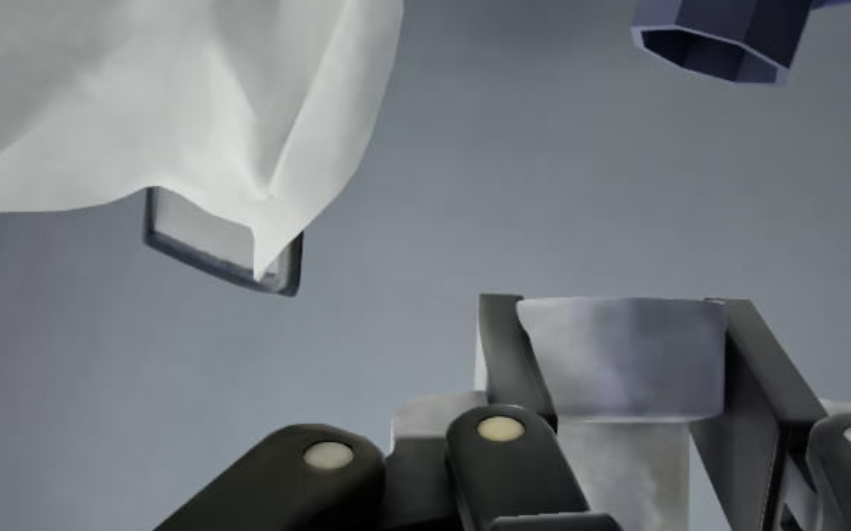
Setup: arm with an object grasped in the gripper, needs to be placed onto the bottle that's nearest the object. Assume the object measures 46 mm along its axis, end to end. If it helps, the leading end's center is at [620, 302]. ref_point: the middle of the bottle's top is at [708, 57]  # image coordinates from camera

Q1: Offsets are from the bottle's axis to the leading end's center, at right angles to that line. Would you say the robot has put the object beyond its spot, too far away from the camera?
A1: Yes
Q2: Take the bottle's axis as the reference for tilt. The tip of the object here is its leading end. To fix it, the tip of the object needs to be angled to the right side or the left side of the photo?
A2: It needs to be angled to the right side.
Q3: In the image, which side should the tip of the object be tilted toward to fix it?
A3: Right
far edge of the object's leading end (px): [618, 306]
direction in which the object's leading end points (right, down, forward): [0.02, -1.00, 0.08]
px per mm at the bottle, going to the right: 7.4
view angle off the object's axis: 87.3°
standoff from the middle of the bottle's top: 35.5 mm
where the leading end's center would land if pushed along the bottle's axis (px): [704, 61]
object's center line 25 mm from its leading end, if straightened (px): [560, 473]
